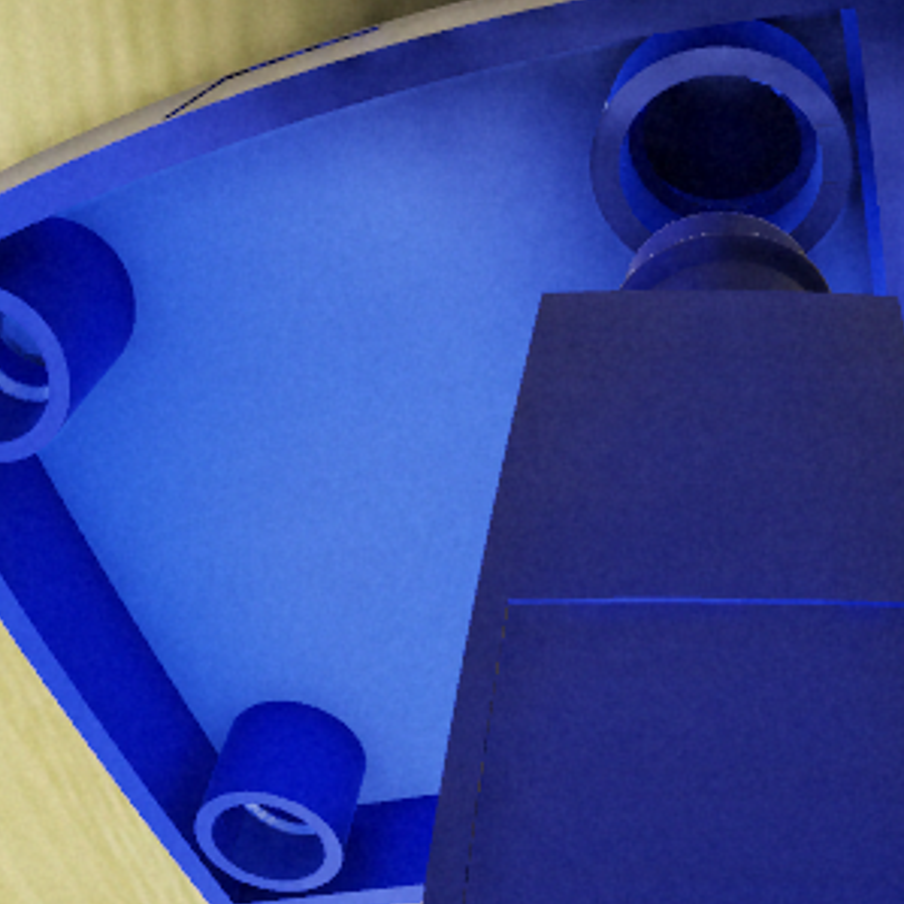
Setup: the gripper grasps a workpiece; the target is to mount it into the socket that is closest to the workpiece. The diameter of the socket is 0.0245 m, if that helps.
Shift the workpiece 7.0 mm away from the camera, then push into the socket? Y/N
No. That move goes the wrong way. Tilt the workpiece's back end 8° towards the camera, pivoting on its leading end. Shift the workpiece 7.0 mm towards the camera. Then slide it straight in.
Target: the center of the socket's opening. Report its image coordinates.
x=720, y=168
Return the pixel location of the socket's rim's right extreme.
x=823, y=170
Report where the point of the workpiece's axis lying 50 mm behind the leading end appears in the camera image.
x=713, y=626
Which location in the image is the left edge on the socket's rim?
x=617, y=169
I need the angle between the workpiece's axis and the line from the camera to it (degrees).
31°
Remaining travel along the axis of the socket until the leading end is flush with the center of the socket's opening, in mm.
23.7 mm
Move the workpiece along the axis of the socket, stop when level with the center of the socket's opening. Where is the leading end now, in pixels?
x=720, y=219
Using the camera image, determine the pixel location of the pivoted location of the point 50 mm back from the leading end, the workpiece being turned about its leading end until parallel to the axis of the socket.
x=717, y=559
